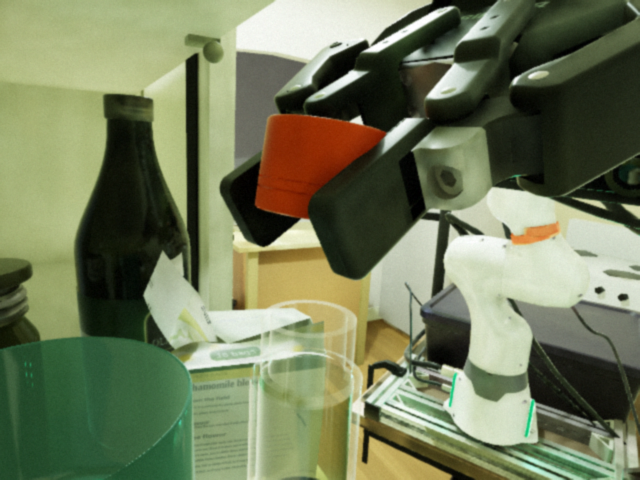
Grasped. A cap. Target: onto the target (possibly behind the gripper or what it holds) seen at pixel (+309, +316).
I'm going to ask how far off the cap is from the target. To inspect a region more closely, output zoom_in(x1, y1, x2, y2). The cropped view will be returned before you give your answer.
zoom_in(120, 10, 480, 370)
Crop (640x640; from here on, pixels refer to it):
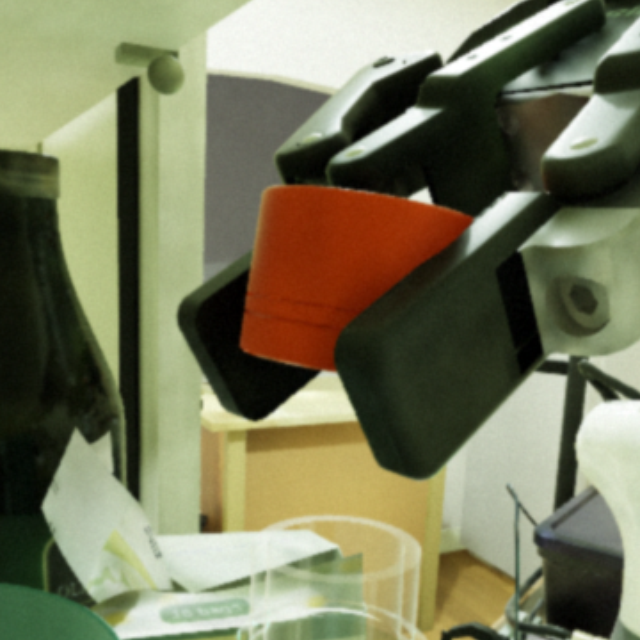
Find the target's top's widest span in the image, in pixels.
170 px
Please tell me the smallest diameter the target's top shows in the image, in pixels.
68 px
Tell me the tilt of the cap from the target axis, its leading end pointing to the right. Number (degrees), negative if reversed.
-6
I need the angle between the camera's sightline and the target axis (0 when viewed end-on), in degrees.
67°
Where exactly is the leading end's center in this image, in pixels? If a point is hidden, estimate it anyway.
(348, 364)
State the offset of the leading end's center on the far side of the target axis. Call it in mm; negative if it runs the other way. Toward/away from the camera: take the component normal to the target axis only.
+0.1
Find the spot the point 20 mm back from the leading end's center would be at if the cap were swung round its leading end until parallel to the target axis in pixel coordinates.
(355, 223)
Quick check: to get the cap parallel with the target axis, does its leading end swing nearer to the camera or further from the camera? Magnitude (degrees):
Further, 4°
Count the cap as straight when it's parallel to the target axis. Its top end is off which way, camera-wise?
Away from the camera.
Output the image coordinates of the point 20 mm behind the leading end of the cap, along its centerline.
(369, 225)
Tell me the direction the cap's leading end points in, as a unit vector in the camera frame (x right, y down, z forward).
[-0.16, 0.98, 0.14]
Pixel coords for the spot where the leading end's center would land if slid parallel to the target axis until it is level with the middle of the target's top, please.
(339, 545)
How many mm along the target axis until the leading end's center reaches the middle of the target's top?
28.2 mm
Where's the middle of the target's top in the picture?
(336, 545)
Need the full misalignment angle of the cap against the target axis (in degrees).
7°
